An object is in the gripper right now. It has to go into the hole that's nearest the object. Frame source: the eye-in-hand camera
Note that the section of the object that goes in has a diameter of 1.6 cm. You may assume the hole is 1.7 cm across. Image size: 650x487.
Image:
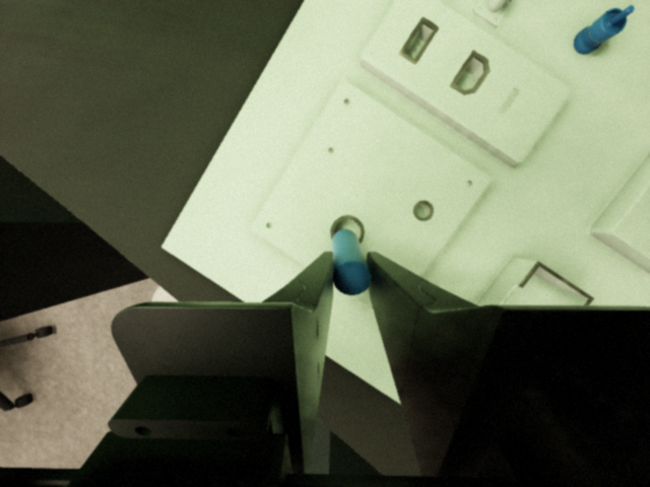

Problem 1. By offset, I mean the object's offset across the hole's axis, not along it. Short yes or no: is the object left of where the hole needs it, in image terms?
Yes
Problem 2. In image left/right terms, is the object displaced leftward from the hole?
Yes
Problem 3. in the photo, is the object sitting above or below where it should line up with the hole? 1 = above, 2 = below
2
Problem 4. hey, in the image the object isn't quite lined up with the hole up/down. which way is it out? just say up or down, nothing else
down
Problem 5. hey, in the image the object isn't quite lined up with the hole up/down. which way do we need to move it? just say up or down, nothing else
up
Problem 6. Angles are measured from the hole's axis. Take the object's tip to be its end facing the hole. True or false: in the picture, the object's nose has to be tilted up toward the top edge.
False
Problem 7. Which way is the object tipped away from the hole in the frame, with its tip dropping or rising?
rising
